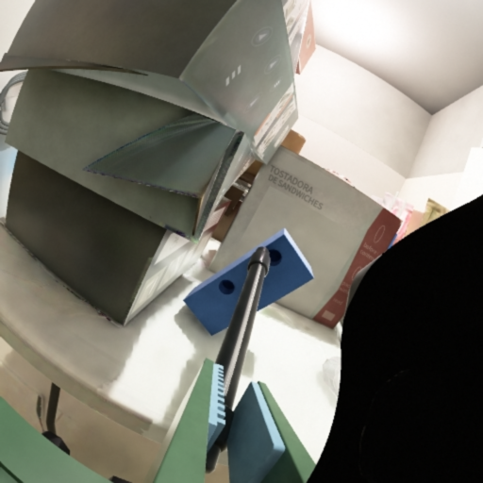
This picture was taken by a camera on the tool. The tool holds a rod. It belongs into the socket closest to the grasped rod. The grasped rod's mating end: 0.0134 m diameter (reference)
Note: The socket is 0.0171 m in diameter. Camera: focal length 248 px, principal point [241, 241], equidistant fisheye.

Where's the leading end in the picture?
[262, 252]

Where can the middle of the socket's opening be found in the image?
[273, 257]

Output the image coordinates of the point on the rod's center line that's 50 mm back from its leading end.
[255, 276]

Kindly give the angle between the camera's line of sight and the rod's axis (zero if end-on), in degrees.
23°

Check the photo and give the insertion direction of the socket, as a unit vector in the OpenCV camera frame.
[0.18, -0.21, 0.96]

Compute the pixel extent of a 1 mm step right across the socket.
1.0

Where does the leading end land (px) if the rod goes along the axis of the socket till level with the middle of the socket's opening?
[262, 252]

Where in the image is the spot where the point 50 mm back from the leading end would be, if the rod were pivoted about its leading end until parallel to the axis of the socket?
[256, 268]

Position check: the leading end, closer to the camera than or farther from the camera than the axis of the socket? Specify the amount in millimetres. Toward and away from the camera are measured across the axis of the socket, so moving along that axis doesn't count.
Closer, 3 mm

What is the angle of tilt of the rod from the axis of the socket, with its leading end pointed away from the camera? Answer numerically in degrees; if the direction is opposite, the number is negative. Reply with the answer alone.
-7

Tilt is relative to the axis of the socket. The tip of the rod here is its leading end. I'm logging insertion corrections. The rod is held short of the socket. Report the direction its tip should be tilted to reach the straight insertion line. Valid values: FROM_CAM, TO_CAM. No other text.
FROM_CAM
